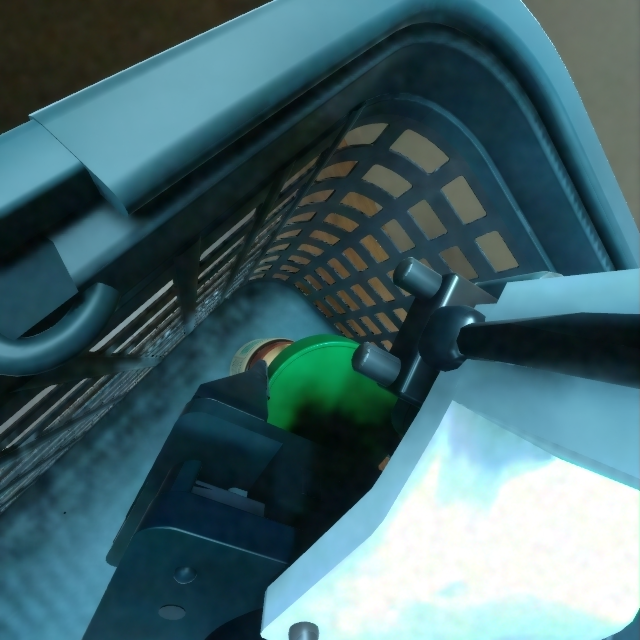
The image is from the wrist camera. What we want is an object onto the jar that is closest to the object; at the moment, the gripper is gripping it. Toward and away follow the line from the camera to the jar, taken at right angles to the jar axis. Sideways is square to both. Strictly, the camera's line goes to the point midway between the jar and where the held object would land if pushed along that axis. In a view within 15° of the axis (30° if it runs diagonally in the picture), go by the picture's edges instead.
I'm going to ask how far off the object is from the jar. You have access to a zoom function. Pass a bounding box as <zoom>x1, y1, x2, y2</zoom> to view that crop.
<zoom>140, 300, 420, 580</zoom>
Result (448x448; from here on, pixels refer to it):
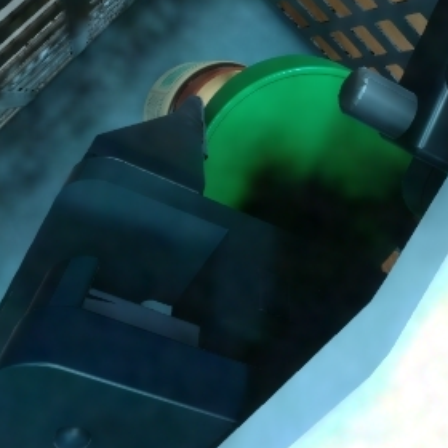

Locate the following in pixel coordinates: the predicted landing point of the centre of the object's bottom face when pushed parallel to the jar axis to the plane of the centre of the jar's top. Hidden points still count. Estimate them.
(209, 127)

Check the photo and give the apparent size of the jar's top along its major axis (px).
122

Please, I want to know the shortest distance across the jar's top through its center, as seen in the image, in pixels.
108

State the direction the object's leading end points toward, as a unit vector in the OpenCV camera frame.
[-0.20, -0.07, 0.98]

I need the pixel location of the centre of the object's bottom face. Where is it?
(294, 158)

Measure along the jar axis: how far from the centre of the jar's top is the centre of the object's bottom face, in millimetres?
86.1 mm

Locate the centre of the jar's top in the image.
(240, 126)

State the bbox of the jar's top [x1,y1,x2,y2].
[181, 67, 292, 187]

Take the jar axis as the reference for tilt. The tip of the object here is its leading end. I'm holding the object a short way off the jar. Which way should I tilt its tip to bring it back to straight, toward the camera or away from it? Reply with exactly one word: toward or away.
toward

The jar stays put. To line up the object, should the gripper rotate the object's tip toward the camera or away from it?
Rotate the tip 12° toward the camera.

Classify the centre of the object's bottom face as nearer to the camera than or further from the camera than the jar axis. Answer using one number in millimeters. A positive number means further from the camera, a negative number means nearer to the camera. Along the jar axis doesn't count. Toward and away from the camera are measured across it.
-14.9

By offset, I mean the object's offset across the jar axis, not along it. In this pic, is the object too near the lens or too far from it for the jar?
Too near

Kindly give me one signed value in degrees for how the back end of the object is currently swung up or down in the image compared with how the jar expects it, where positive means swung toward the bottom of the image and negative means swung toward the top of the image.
+14°

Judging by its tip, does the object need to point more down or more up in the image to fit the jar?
down
